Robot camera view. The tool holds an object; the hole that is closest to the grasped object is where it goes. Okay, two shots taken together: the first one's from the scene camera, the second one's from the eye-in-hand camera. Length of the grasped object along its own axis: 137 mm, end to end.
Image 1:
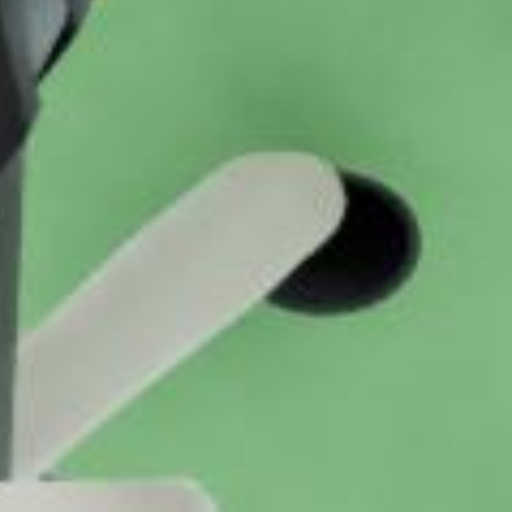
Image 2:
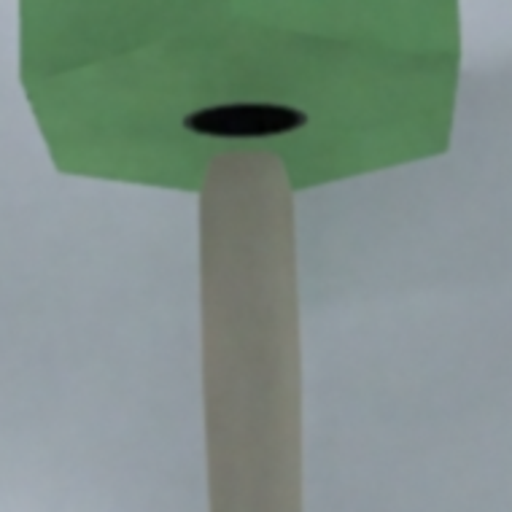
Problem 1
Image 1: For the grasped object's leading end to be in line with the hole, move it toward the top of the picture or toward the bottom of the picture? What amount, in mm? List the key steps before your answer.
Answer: Leading end at [290, 188], hole at [323, 242]
Gap along the axis ≈ 6.1 mm
Pushed straight in, it lands at [310, 170]
Its miss has a component of 71.1 px toward the top of the picture
Scale that way ≈ 12.74 px/mm
Offset = 71.1 / 12.74 = 5.6 mm
Final answer: 5.6 mm down
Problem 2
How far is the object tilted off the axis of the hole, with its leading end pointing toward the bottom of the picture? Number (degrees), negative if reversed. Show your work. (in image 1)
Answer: Leading end at [290, 188]
50 mm back along its center line: [125, 331]
If it were straight, that would be at [123, 339]
The difference has a component of 8.0 px toward the top of the picture
At about 13.54 px/mm, that's 8.0 / 13.54 = 0.6 mm
Its tail end leans asin(0.6 / 50) = 1° that way, so its leading end points toward the bottom of the picture
Final answer: 1
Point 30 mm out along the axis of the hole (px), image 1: [227, 332]
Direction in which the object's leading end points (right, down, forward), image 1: [0.23, -0.20, 0.95]
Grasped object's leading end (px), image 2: [244, 151]
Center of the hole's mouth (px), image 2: [245, 120]
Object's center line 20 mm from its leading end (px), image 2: [249, 311]
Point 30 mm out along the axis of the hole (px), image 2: [251, 355]
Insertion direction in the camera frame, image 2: [-0.02, -0.99, 0.15]
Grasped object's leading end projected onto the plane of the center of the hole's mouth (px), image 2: [243, 102]
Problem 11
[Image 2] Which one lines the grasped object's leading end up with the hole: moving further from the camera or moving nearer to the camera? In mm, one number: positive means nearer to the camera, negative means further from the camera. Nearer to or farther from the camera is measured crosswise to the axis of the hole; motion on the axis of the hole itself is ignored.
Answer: -5.7
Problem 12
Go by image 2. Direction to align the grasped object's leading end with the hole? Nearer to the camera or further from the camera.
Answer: Further
